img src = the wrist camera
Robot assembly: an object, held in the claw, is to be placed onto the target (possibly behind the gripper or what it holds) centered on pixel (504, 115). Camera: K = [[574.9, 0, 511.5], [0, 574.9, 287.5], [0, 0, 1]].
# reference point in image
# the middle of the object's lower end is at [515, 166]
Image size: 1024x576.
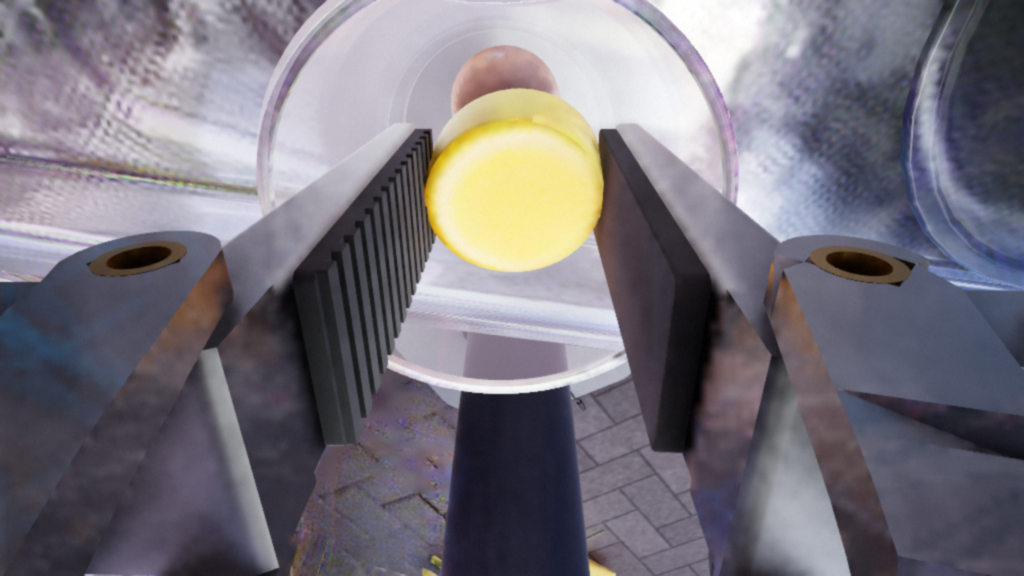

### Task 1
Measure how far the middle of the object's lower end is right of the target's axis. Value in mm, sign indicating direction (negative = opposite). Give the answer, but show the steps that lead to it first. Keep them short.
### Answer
Leading end at [515, 166], target at [504, 115]
Gap along the axis ≈ 16.7 mm
Pushed straight on, it lands at [515, 136]
Its miss has a component of 12.0 px right
Scale that way ≈ 4.65 px/mm
Offset = 12.0 / 4.65 = 2.6 mm
=> 2.6

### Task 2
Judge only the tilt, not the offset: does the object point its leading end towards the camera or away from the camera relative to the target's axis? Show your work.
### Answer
If it were straight, the object would be seen about 22° from end-on
It's seen about 29° from end-on
Its back end leans 29 - 22 = 7° away from the camera, so its leading end points towards the camera
=> Towards

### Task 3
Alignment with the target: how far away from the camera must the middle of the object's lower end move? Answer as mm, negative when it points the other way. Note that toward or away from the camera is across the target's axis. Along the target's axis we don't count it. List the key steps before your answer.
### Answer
Leading end at [515, 166], target at [504, 115]
Gap along the axis ≈ 16.7 mm
Pushed straight on, it lands at [515, 136]
Its miss has a component of 20.3 px away from the camera
Scale that way ≈ 4.58 px/mm
Offset = 20.3 / 4.58 = 4.4 mm
=> -4.4
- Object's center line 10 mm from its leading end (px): [515, 194]
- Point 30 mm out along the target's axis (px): [500, 171]
